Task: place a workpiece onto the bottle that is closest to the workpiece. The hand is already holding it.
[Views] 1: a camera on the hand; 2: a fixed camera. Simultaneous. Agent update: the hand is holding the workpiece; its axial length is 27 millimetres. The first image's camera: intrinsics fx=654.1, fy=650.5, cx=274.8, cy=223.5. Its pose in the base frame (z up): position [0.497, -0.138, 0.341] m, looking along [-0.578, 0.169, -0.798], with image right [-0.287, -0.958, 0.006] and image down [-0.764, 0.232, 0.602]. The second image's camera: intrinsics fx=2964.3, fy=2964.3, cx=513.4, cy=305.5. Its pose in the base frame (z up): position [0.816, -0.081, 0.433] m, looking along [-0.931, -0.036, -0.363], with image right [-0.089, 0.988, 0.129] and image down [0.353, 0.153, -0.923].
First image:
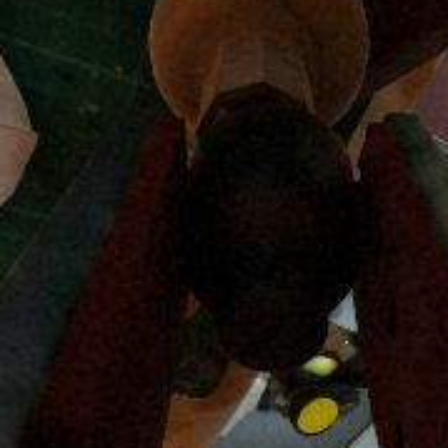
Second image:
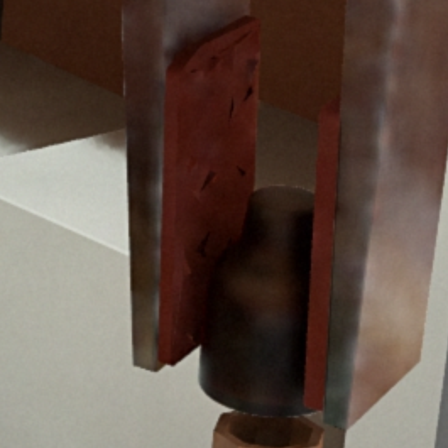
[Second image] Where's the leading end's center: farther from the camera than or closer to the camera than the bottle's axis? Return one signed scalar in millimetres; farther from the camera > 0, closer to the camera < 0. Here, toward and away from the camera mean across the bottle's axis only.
3.1

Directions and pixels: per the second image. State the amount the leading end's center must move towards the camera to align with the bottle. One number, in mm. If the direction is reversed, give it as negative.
3.1

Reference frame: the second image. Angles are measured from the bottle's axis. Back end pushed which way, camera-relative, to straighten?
Away from the camera.

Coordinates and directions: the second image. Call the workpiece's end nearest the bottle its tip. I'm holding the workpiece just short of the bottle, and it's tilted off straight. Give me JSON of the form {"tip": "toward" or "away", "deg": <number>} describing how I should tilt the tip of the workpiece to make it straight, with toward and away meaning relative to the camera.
{"tip": "toward", "deg": 3}

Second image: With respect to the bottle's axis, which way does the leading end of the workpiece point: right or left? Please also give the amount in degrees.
1 degree right
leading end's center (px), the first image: (270, 177)
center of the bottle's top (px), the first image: (257, 137)
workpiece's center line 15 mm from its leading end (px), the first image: (270, 251)
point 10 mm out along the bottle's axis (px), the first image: (255, 182)
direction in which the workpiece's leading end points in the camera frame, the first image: [0.00, -0.56, 0.83]
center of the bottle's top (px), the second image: (269, 429)
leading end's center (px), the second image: (270, 385)
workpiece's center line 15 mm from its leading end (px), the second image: (279, 283)
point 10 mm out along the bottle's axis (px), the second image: (276, 360)
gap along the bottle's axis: 4.9 mm
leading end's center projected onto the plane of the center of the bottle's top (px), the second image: (266, 419)
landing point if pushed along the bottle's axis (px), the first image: (270, 156)
